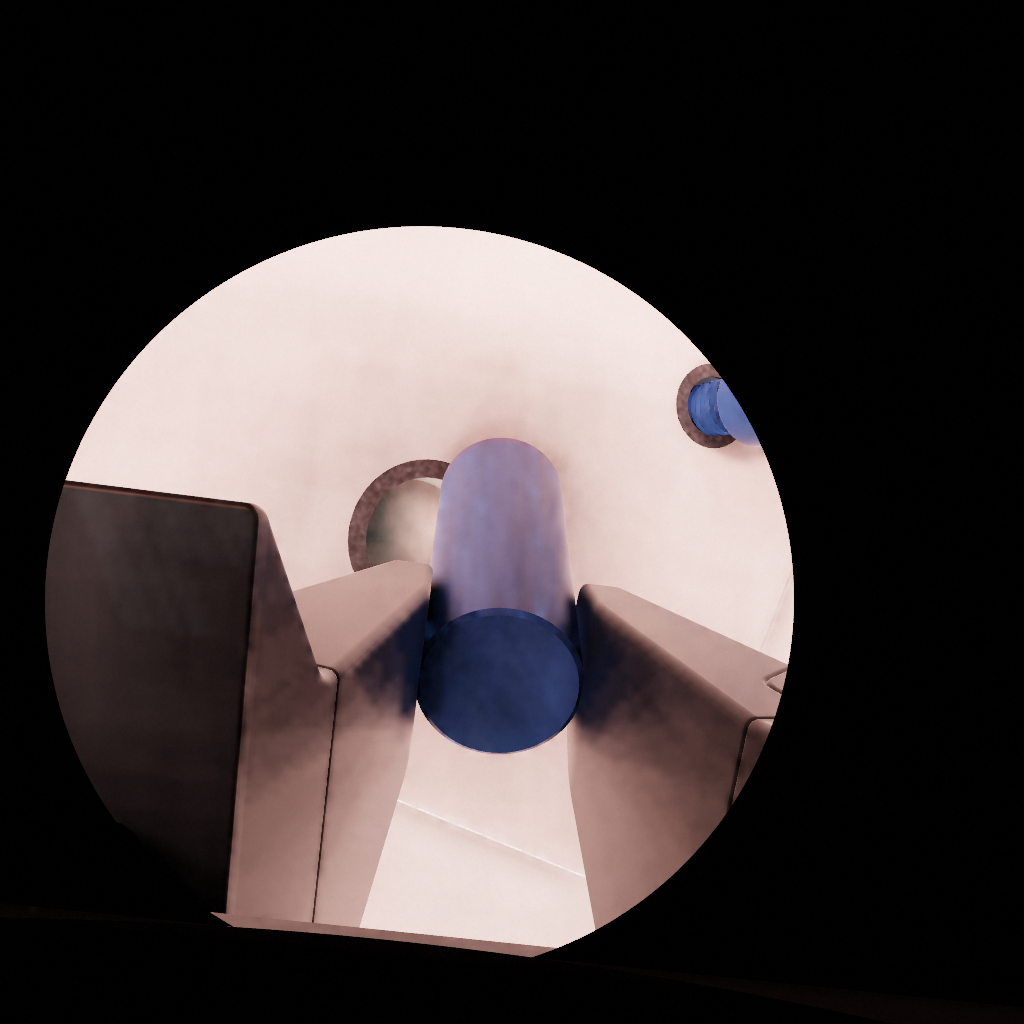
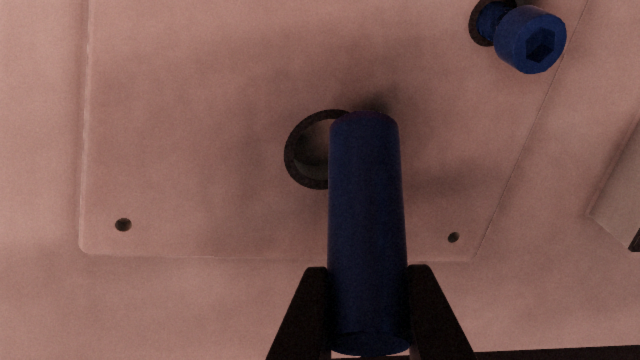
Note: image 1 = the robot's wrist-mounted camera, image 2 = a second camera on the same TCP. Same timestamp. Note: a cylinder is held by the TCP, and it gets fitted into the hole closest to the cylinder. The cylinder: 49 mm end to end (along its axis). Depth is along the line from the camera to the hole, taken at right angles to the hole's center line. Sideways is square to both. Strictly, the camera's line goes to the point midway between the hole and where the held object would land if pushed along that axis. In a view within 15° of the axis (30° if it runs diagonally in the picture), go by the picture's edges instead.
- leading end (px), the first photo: (501, 493)
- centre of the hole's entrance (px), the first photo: (427, 540)
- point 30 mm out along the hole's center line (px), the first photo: (512, 545)
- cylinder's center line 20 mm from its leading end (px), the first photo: (501, 556)
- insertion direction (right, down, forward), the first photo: [-0.38, 0.01, 0.92]
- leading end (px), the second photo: (363, 130)
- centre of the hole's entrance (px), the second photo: (328, 151)
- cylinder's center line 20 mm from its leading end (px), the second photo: (365, 207)
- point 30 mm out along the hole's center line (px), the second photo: (369, 220)
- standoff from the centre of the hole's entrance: 6.6 mm
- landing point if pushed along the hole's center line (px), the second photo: (354, 118)
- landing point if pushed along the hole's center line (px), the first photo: (483, 494)

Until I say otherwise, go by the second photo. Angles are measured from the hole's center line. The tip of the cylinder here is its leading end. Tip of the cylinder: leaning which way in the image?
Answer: Right

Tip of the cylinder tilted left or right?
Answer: Right

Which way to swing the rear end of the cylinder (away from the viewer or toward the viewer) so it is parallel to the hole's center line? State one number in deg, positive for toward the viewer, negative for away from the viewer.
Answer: 17

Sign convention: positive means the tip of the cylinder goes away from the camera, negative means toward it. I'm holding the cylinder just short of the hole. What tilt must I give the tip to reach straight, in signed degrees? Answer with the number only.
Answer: 17

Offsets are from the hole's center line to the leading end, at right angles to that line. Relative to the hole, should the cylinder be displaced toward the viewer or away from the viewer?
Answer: Away from the viewer

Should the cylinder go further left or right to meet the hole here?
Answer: left

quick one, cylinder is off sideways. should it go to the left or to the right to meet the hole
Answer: to the left
